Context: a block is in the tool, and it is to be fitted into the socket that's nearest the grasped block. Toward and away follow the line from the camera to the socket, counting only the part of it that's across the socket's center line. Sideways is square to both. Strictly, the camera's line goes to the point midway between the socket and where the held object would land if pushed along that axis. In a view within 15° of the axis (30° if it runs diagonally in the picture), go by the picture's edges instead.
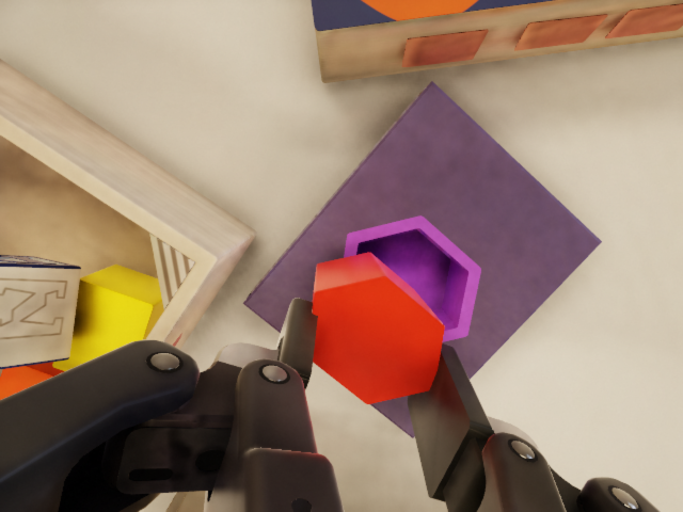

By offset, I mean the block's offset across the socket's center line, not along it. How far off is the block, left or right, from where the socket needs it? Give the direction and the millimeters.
17 mm left
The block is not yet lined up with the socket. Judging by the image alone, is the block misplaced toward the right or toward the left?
Toward the left
